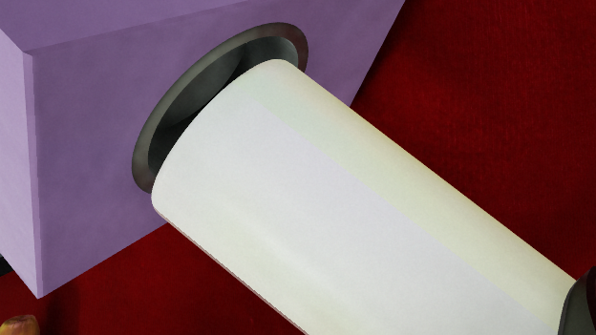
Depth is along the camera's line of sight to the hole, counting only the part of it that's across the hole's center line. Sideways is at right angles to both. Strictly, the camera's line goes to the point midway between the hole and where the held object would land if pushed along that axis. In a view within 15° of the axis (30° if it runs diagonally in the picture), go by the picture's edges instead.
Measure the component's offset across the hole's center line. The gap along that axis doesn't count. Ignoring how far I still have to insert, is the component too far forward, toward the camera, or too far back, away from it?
It's too far forward.
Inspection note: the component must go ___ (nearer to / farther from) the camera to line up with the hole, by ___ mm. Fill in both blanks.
Farther from, 8.2 mm
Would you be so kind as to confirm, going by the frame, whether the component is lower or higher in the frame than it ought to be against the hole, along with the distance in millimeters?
Lower, 5.1 mm
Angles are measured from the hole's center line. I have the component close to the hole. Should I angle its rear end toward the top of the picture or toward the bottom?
Bottom
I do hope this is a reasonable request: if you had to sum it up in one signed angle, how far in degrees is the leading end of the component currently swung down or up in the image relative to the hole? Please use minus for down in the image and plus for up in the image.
-5°
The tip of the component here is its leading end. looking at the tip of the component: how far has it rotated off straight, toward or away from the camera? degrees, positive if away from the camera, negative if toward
-7°
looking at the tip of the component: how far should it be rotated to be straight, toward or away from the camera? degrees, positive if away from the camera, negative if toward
+7°
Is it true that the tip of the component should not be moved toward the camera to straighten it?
Yes
